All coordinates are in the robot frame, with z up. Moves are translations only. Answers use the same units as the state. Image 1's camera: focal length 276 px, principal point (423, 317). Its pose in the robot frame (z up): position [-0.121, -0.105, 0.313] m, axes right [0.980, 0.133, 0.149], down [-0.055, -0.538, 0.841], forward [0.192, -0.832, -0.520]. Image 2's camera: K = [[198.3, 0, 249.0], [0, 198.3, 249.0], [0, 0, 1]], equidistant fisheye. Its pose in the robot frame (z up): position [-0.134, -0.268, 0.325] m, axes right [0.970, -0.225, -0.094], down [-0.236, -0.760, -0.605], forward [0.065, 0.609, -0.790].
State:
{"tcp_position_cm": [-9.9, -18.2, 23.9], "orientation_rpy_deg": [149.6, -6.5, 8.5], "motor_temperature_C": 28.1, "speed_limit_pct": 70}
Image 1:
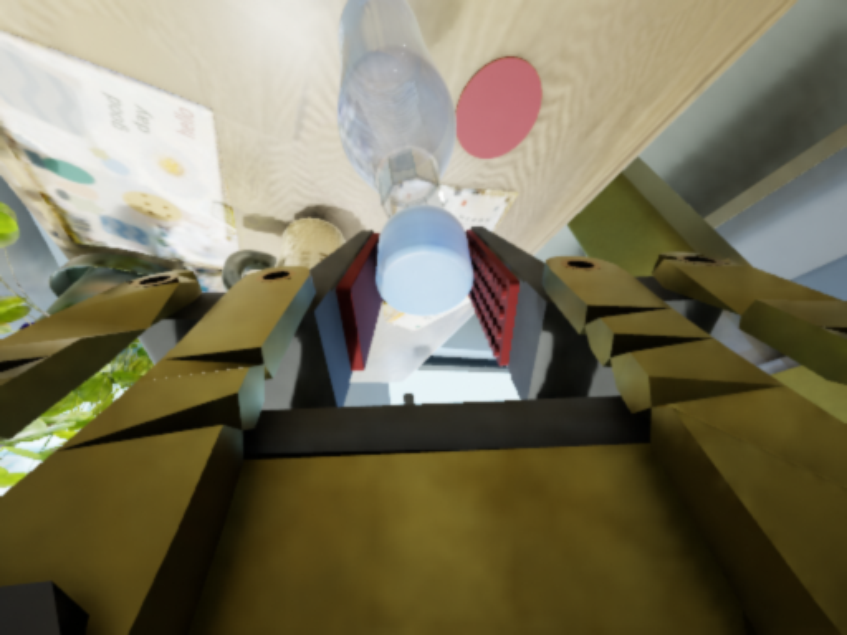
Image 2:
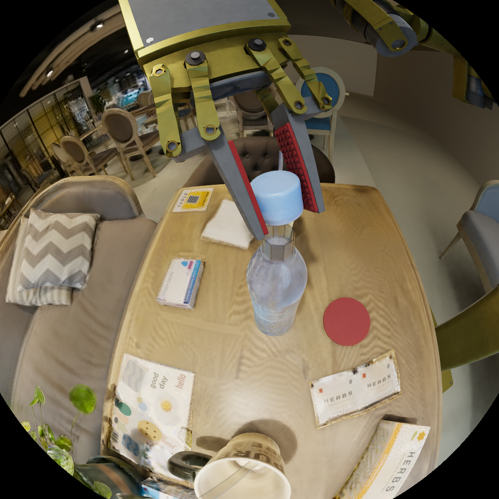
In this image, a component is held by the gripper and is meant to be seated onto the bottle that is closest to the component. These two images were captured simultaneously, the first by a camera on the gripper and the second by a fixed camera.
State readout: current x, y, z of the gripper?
[-9.9, -18.2, 23.9]
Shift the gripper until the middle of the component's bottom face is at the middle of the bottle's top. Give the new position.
[-9.9, -18.2, 21.6]
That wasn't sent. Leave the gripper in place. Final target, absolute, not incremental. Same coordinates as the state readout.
[-9.9, -18.2, 23.9]
